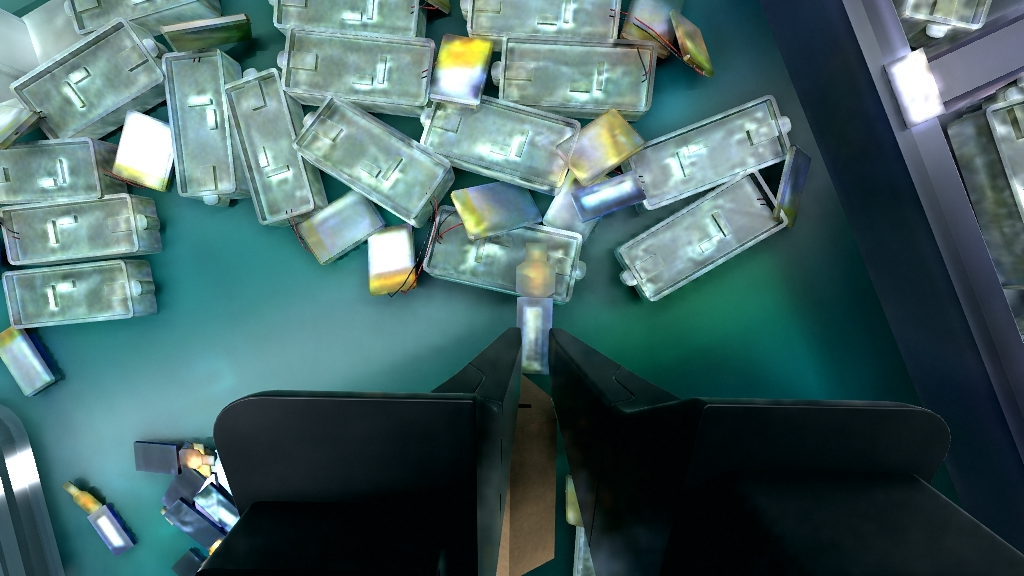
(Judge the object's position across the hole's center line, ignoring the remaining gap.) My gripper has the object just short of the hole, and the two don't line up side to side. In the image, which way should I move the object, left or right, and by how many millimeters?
Left, 7.0 mm

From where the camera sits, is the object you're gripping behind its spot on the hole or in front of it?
Behind

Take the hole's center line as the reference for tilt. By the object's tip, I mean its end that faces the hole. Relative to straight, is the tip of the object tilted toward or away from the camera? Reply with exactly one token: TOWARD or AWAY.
TOWARD

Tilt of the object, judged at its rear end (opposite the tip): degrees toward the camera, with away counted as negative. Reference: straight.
-2°

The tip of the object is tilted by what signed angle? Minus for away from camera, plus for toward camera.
+2°
